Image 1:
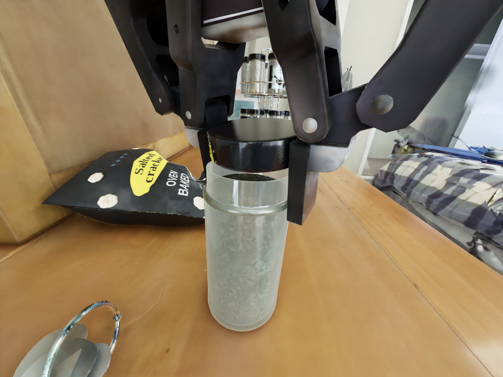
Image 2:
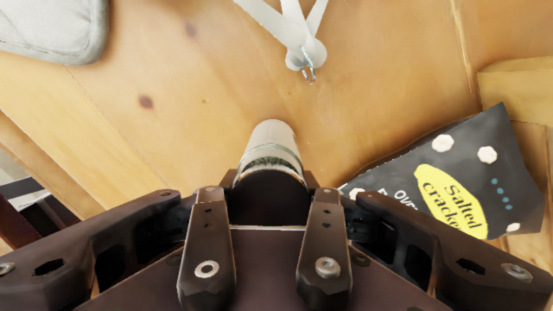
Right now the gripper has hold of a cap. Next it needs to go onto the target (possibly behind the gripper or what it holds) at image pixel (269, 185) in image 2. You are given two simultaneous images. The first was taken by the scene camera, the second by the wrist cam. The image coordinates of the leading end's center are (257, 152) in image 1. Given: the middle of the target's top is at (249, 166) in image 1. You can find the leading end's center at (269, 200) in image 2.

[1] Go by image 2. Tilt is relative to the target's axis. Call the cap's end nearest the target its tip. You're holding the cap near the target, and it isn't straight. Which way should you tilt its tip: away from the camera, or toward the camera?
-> toward
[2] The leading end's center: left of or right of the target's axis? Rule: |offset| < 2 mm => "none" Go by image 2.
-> none
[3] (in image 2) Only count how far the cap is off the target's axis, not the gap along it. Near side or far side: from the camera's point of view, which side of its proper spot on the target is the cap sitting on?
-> Far side
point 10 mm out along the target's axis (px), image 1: (251, 145)
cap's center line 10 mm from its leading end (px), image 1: (256, 132)
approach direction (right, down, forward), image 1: [-0.06, 0.92, 0.39]
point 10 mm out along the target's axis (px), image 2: (269, 195)
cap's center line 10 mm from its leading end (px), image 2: (269, 208)
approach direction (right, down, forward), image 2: [0.00, -0.37, 0.93]
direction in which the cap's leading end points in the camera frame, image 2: [0.00, -0.23, 0.97]
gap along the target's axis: 5 mm
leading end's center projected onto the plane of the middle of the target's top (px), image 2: (270, 194)
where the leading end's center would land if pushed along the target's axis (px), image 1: (256, 163)
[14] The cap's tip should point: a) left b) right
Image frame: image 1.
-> a
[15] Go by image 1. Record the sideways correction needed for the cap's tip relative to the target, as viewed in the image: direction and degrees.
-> Left, 5°
